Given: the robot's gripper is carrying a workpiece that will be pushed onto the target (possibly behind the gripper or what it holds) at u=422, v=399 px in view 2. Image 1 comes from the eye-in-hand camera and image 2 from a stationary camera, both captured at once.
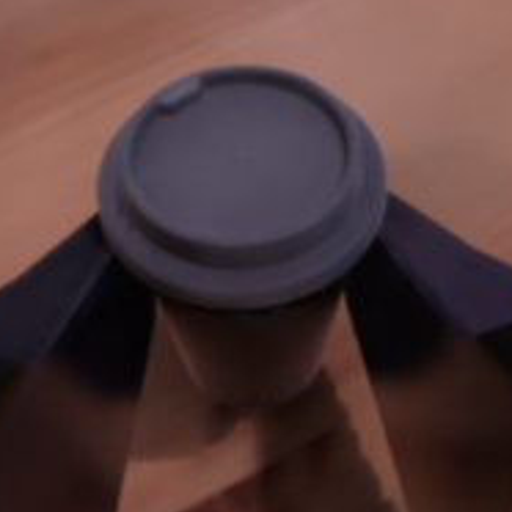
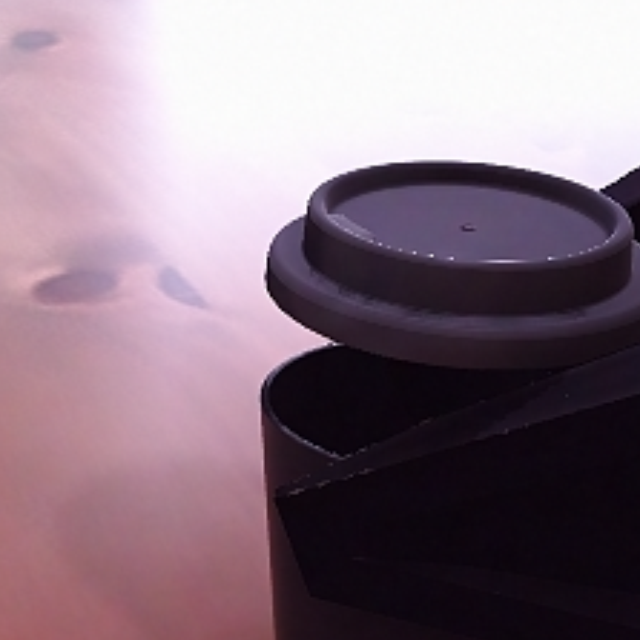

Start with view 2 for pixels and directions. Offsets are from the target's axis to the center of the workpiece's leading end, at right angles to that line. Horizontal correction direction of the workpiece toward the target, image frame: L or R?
L
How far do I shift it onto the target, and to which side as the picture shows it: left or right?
3.1 mm to the left
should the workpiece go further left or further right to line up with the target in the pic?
further left
